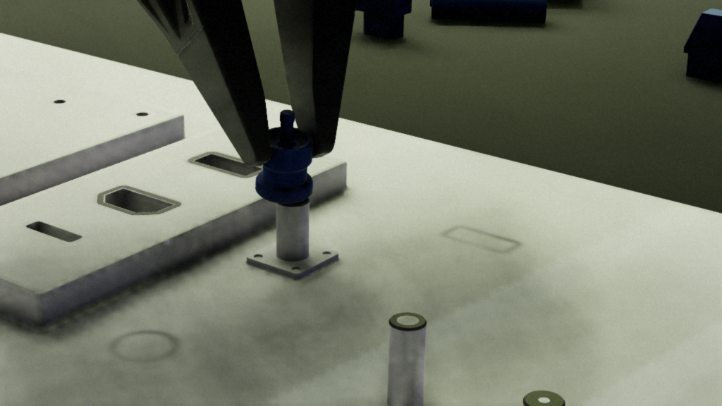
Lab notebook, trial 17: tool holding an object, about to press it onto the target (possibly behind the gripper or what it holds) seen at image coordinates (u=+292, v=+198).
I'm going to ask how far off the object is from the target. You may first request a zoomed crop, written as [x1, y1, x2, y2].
[190, 60, 360, 230]
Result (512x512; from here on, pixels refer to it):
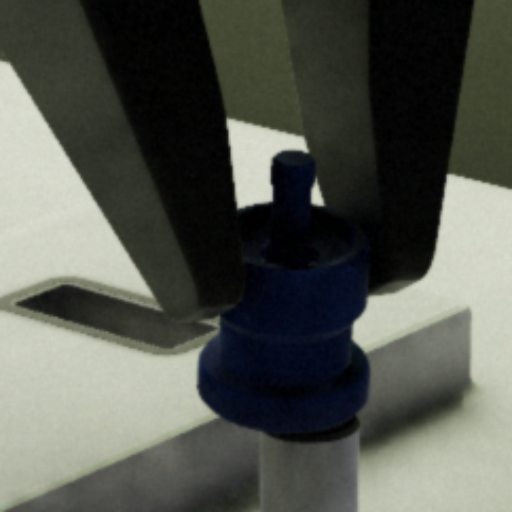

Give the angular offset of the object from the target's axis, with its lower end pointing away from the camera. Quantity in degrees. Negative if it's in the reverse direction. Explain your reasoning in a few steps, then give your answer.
If it were straight, the object would be seen about 69° from end-on
It's seen about 61° from end-on
Its tail end leans 69 - 61 = 8° toward the camera, so its lower end points away from the camera
Answer: 8

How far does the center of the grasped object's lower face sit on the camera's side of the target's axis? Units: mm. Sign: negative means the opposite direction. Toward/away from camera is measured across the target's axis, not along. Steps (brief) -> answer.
Lower end at (282, 393), target at (309, 418)
Gap along the axis ≈ 1.4 mm
Pushed straight on, it lands at (282, 409)
Its miss has a component of 8.4 px away from the camera
Scale that way ≈ 4.36 px/mm
Offset = 8.4 / 4.36 = 1.9 mm
Answer: -1.9

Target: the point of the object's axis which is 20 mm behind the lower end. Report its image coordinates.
(292, 177)

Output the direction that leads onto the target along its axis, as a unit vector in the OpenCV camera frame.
[-0.02, 0.93, 0.37]

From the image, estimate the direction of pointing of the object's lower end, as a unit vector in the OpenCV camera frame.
[-0.07, 0.87, 0.49]
